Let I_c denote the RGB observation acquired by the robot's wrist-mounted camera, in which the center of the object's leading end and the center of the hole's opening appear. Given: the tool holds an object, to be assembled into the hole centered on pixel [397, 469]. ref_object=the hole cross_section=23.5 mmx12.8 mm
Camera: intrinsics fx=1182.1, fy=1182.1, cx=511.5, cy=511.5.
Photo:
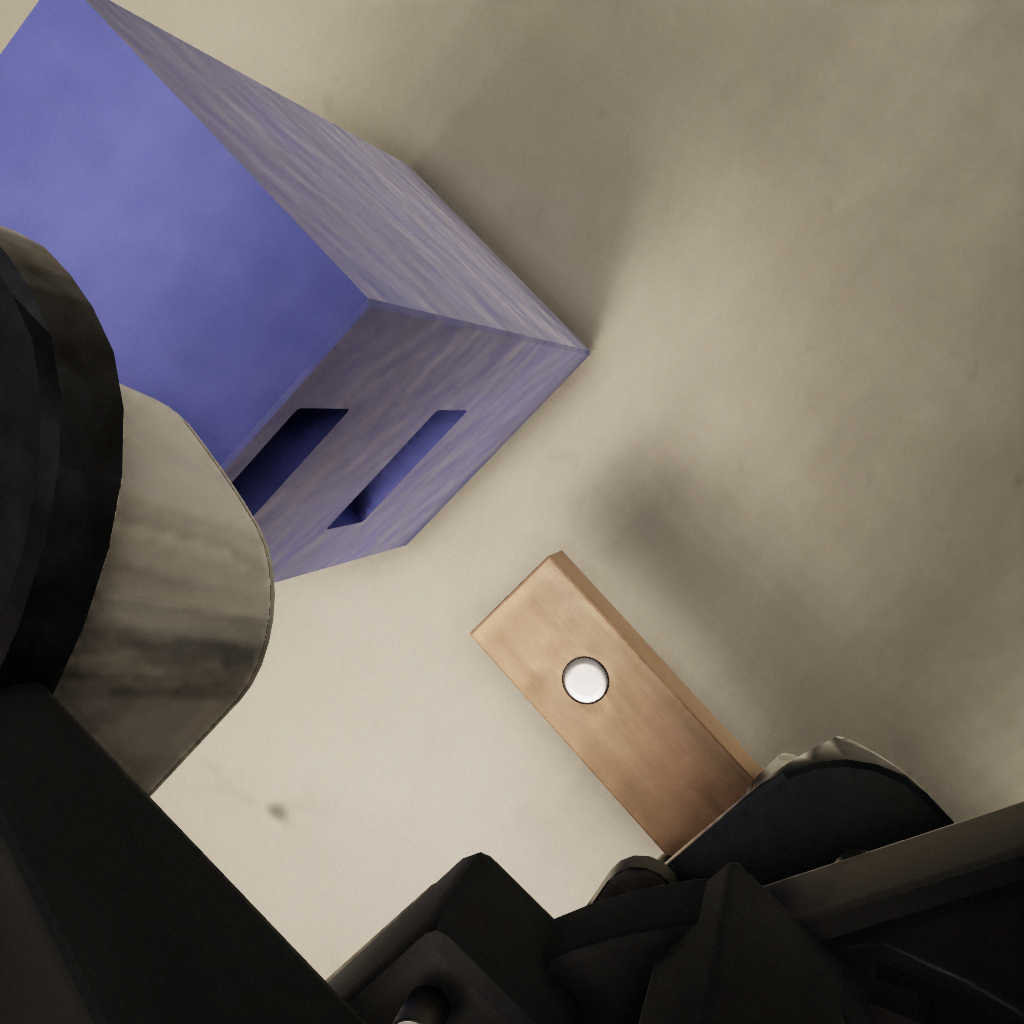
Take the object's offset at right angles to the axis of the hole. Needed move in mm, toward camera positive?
15.0 mm
